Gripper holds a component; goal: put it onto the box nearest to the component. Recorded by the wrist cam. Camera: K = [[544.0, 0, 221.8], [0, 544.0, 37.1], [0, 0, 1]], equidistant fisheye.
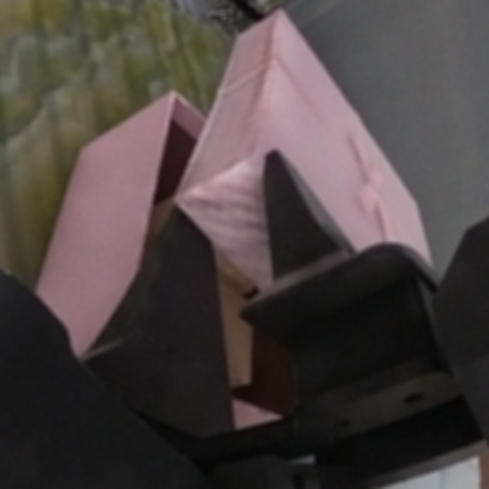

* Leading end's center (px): [314, 218]
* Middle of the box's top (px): [258, 270]
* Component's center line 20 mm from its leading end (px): [352, 199]
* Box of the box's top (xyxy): [118, 87, 344, 443]
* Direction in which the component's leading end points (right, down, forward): [-0.79, 0.53, 0.30]
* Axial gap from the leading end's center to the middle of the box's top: 0.039 m
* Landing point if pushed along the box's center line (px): [247, 249]
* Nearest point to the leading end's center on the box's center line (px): [326, 241]

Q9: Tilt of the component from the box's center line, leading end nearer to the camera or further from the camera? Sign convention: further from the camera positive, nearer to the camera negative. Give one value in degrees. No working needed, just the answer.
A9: -5

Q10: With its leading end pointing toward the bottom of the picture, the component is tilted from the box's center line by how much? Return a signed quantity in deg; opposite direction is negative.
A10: 1

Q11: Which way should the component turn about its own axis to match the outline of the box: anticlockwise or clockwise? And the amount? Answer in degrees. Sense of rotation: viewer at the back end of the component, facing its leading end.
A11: 14 degrees anticlockwise

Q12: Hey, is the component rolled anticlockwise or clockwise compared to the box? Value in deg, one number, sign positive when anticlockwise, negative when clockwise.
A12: -14
